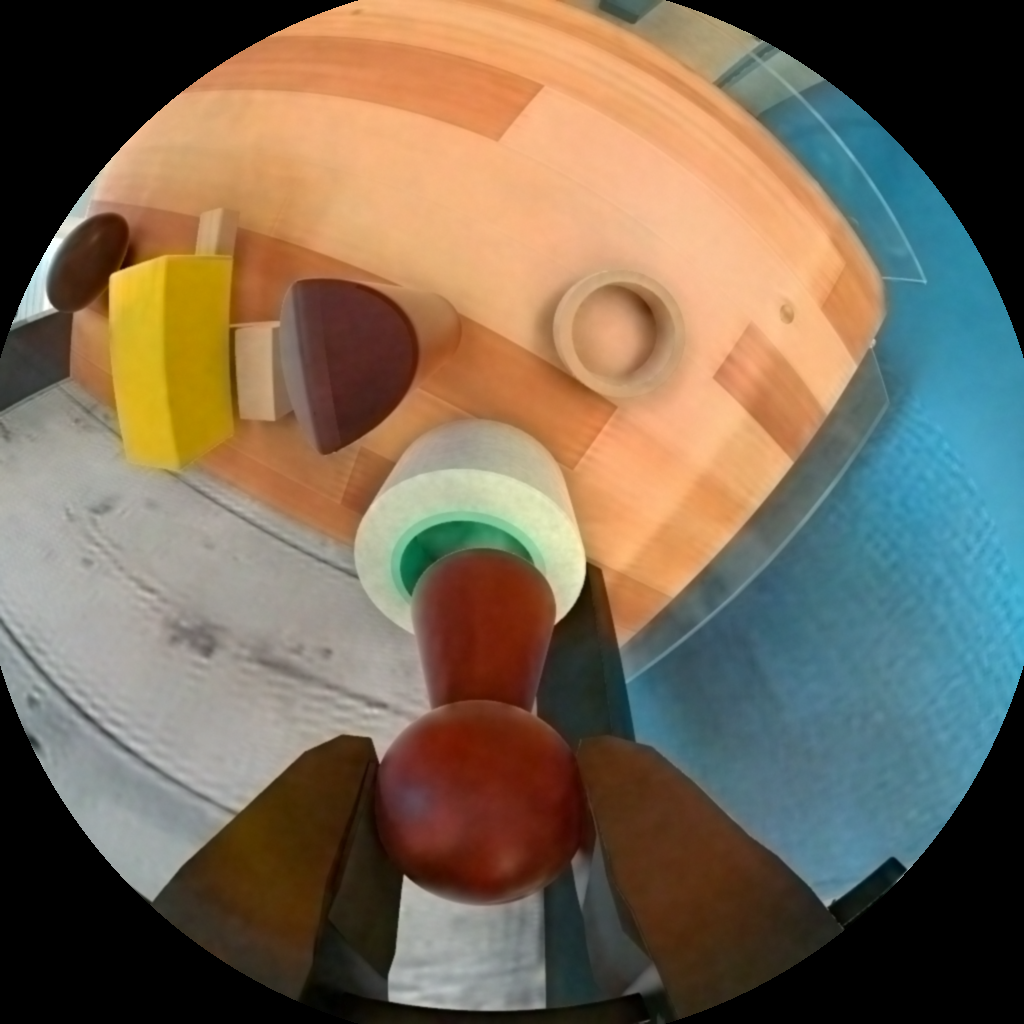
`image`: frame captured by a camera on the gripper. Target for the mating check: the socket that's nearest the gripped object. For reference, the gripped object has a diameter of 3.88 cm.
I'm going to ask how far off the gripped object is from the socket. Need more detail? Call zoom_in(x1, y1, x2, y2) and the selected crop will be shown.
zoom_in(240, 464, 800, 1024)
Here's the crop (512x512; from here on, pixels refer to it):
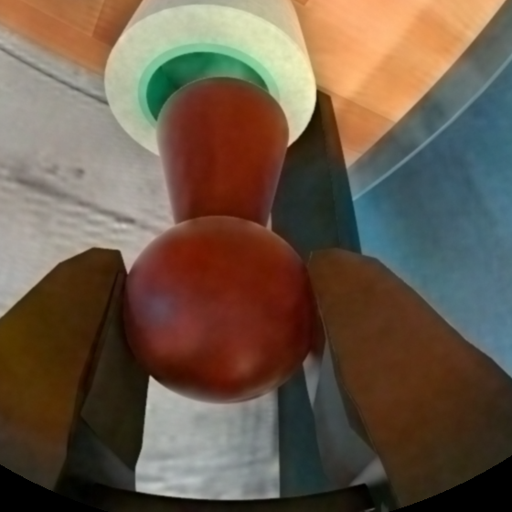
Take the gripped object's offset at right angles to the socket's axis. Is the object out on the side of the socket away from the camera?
No
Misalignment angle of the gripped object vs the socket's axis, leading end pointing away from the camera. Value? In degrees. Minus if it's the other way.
+16
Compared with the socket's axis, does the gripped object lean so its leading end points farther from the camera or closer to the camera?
farther
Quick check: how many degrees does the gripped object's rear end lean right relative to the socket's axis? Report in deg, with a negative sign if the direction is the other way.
+1
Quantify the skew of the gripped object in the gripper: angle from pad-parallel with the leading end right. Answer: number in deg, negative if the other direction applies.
-1
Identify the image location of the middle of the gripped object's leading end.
(222, 136)
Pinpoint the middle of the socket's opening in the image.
(207, 104)
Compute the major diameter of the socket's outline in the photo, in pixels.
125 px
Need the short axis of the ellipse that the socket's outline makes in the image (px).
93 px
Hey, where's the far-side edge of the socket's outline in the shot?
(204, 145)
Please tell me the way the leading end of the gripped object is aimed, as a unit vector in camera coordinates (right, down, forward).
[-0.06, -0.27, 0.96]
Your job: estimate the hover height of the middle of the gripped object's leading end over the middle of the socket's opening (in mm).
14.5 mm
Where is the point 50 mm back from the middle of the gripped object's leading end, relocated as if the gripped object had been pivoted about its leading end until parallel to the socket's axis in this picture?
(211, 308)
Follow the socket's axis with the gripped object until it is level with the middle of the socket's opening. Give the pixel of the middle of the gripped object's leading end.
(224, 104)
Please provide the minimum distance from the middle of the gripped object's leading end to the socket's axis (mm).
5.5 mm
